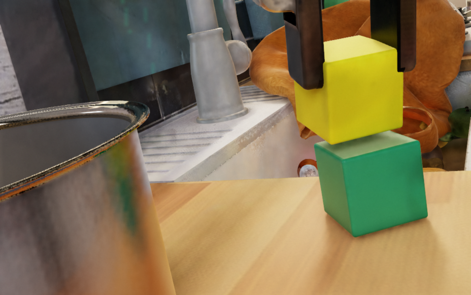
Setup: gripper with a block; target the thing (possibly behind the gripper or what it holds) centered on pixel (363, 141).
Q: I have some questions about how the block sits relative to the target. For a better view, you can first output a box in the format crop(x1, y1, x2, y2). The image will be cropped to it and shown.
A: crop(220, 0, 460, 240)
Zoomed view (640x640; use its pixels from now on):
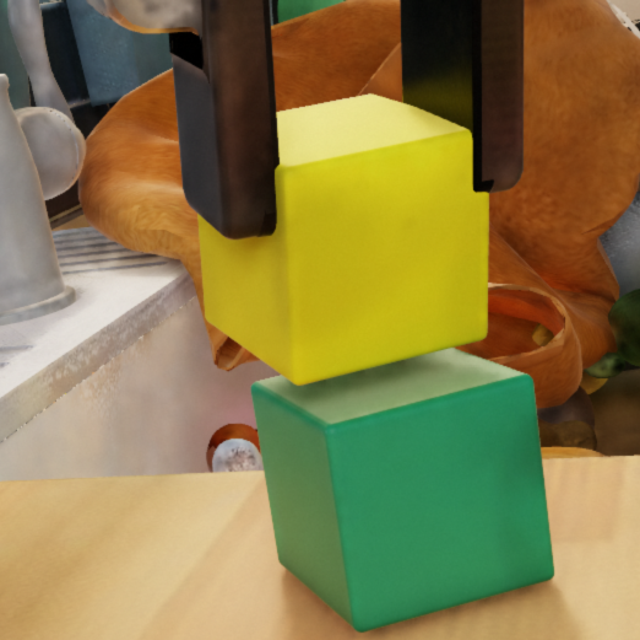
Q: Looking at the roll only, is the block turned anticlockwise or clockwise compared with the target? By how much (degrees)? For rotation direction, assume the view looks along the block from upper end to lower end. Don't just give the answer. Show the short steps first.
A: Across its lower end, its midline runs from (246, 353) to (430, 309)
Matched to the target, that would run from (242, 350) to (435, 312)
So it's rolled about 5° anticlockwise
Answer: anticlockwise, 5 degrees
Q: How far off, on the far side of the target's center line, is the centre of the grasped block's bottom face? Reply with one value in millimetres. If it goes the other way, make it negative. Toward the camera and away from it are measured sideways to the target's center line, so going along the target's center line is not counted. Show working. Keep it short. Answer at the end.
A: Lower end at (340, 331), target at (382, 378)
Gap along the axis ≈ 6.1 mm
Pushed straight on, it lands at (345, 372)
Its miss has a component of 10.9 px further from the camera
Scale that way ≈ 1.92 px/mm
Offset = 10.9 / 1.92 = 5.7 mm
Answer: 5.7
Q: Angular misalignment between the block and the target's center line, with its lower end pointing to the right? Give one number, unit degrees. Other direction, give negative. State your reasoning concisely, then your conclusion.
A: Lower end at (340, 331)
20 mm back along its center line: (335, 194)
If it were straight, that would be at (319, 191)
The difference has a component of 15.5 px to the right
At about 7.49 px/mm, that's 15.5 / 7.49 = 2.1 mm
Its upper end leans asin(2.1 / 20) = 6° that way, so its lower end points to the left
Answer: -6
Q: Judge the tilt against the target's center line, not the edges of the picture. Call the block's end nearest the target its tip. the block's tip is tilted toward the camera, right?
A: no
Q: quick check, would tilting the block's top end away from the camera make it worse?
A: no
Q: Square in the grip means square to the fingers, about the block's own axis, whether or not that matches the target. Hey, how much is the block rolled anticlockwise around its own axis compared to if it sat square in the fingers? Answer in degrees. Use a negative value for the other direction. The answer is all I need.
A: 8
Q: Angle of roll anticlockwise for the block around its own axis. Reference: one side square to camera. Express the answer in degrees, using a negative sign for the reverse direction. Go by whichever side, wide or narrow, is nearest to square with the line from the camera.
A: 29
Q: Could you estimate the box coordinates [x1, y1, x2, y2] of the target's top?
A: [248, 336, 534, 426]
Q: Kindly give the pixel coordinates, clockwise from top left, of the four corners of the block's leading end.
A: (202, 322), (377, 281), (491, 341), (295, 389)
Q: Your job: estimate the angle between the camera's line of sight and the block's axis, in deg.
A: 68 degrees
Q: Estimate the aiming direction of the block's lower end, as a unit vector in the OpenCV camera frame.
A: [0.12, 0.91, 0.40]
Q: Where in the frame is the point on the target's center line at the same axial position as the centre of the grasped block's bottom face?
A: (376, 335)
